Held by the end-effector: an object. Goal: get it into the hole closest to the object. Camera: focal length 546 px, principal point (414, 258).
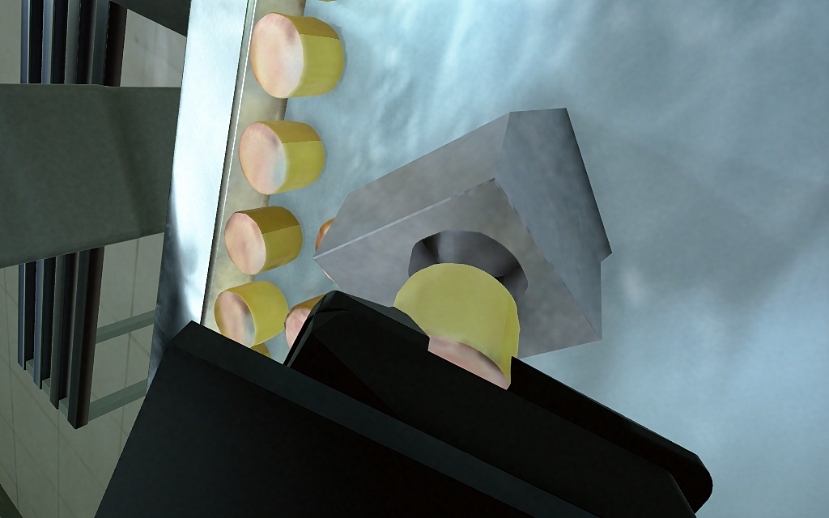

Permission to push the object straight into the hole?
Yes. It's lined up and straight, so guide it straight in.
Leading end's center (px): (460, 299)
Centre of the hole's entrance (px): (466, 275)
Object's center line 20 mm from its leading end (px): (448, 347)
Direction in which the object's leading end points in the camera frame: [0.24, -0.65, 0.73]
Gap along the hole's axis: 0.011 m
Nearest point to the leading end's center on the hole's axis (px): (460, 298)
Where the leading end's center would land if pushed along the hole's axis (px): (465, 276)
